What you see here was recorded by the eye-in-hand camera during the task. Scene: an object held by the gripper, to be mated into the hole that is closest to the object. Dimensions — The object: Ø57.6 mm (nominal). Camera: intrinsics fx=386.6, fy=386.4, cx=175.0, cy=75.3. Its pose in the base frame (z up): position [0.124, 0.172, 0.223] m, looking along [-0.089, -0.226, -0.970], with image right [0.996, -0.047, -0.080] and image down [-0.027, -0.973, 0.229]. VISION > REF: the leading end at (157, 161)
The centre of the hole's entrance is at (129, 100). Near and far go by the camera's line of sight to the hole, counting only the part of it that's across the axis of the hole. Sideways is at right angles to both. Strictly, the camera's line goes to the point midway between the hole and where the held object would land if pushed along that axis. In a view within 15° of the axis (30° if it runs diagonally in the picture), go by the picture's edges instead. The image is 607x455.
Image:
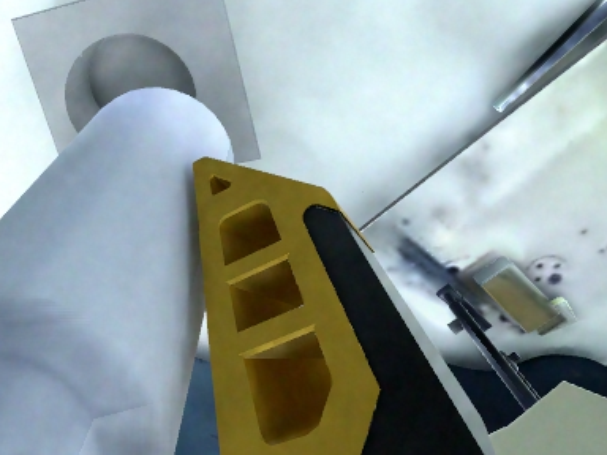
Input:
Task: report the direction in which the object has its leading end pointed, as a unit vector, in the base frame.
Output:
[0.07, -0.06, -1.00]

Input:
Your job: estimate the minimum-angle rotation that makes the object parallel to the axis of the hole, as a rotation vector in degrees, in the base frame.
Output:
[4, 4, 0]

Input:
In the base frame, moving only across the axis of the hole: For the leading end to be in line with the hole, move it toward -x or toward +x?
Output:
-x

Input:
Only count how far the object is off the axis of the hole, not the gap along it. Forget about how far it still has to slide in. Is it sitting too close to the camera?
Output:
No

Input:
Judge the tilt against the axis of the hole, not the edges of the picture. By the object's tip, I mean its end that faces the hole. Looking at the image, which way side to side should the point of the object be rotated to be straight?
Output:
Left

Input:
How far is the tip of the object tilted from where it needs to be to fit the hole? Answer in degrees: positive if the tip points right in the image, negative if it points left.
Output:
+5.3°
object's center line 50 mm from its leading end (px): (117, 238)
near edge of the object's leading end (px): (188, 95)
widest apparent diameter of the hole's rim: 134 px
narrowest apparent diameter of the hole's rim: 125 px
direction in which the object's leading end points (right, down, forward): [0.16, -0.17, 0.97]
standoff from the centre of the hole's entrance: 34 mm
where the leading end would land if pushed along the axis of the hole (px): (166, 129)
